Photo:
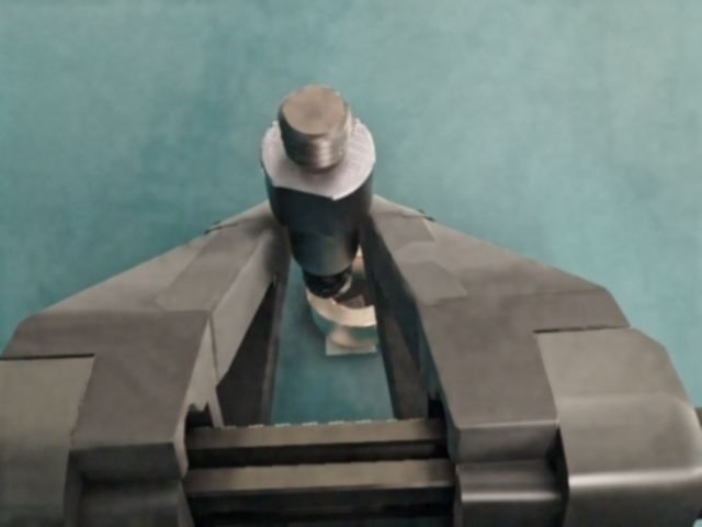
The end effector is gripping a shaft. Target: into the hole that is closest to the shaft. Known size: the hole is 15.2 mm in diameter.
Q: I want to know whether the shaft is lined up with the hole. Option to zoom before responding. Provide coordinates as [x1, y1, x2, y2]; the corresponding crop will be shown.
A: [200, 100, 450, 350]
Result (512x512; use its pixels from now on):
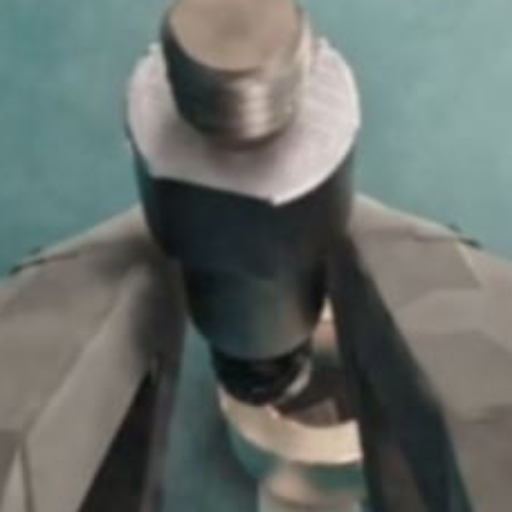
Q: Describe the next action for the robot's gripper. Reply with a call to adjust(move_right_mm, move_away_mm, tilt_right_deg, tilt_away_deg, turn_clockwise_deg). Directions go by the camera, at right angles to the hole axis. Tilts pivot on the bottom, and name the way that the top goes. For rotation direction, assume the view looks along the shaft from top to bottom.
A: adjust(6.9, 0.1, -3, 11, 0)
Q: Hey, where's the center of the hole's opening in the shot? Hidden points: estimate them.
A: (323, 372)
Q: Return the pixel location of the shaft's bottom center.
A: (263, 367)
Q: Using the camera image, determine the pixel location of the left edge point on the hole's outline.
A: (259, 382)
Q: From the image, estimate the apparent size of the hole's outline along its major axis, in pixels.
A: 128
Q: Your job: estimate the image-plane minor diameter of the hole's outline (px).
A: 106
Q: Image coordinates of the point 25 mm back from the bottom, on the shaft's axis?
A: (255, 269)
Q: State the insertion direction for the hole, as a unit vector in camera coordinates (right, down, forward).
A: [0.08, 0.57, 0.82]
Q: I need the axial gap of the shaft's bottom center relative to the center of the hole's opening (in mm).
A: 3.3
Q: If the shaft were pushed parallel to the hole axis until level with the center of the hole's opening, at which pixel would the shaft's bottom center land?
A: (266, 382)
